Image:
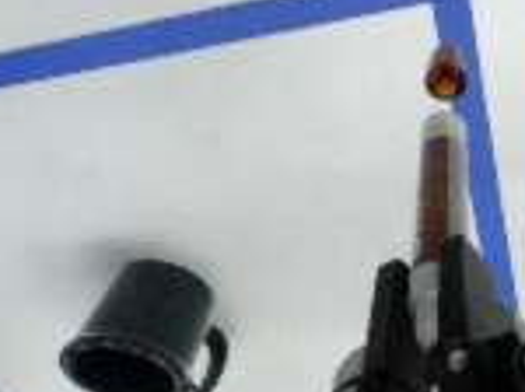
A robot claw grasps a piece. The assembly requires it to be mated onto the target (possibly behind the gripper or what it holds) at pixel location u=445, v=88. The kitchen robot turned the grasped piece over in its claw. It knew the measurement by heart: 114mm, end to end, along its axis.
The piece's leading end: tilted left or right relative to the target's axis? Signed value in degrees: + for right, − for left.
0
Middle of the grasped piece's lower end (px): (444, 129)
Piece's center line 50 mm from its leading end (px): (441, 211)

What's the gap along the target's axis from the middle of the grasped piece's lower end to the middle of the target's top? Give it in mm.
Can't tell exactly at this size: roughly 12 to 38 mm. A closer look would help.
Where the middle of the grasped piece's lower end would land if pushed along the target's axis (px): (445, 92)
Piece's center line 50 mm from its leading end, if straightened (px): (442, 212)
